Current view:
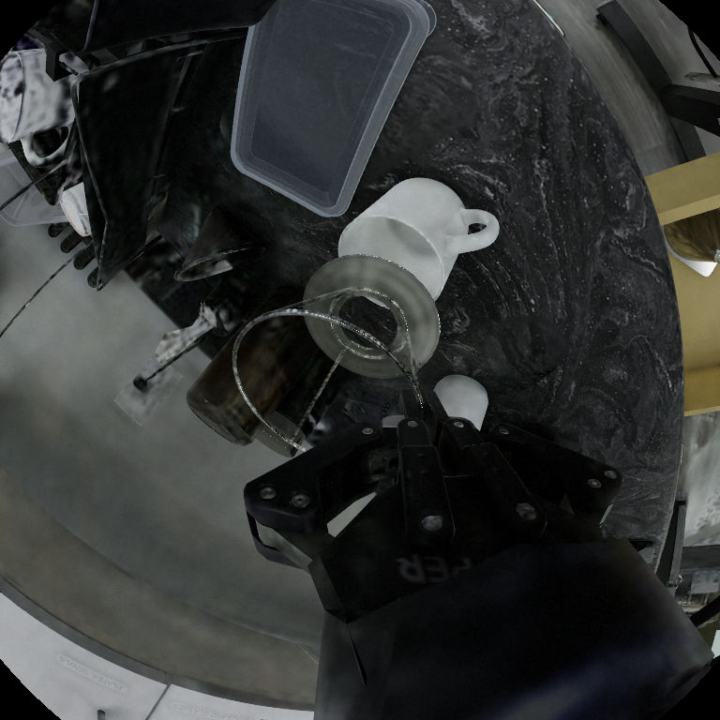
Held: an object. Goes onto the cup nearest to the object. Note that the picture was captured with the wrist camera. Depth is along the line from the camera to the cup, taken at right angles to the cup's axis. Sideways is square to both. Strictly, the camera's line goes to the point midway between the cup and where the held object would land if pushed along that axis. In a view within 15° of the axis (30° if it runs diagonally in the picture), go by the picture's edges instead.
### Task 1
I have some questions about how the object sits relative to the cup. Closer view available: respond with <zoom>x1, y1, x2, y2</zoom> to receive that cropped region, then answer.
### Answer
<zoom>220, 150, 570, 500</zoom>
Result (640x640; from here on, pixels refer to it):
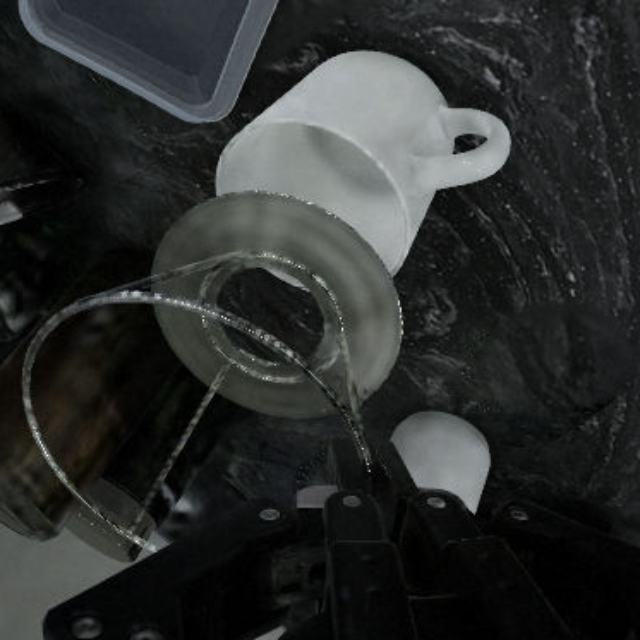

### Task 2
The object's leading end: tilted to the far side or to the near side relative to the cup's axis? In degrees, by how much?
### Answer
15.6° to the far side

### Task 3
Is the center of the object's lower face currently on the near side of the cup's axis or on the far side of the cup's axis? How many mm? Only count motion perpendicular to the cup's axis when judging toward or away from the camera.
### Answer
28 mm to the far side

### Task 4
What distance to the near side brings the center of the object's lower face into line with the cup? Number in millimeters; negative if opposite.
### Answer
28

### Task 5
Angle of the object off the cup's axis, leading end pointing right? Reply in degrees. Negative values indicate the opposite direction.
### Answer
-1.3

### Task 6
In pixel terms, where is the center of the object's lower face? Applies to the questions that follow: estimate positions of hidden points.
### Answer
(269, 316)

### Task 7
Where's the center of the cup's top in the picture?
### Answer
(307, 214)

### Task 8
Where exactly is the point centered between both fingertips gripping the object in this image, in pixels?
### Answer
(358, 470)

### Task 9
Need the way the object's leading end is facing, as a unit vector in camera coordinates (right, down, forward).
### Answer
[0.33, -0.61, 0.72]

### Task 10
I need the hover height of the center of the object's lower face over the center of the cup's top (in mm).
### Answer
27

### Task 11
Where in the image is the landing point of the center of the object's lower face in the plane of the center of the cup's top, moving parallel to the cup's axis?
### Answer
(299, 271)
